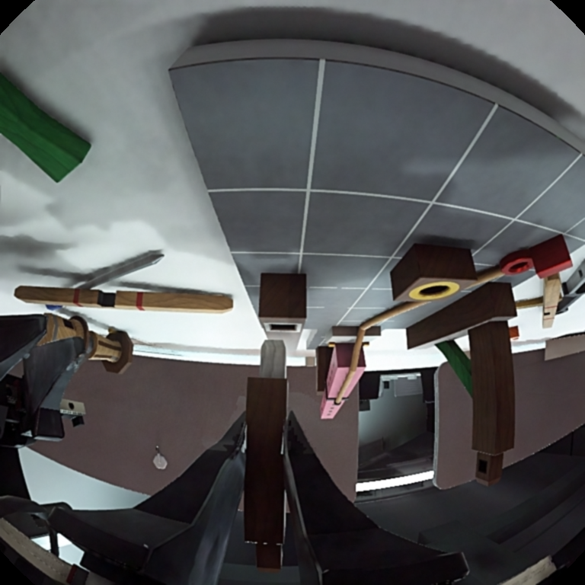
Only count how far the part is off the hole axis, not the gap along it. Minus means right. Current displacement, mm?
3.4 mm
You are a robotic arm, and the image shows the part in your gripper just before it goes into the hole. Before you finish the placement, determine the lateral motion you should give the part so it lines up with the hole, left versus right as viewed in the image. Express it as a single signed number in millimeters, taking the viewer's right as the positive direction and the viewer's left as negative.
+3.4 mm
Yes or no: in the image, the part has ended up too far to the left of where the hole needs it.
Yes
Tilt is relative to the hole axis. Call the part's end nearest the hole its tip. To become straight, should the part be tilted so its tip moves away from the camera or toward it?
It should be tilted so its tip moves toward the camera.
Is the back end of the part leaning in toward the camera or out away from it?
toward
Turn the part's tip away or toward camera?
toward
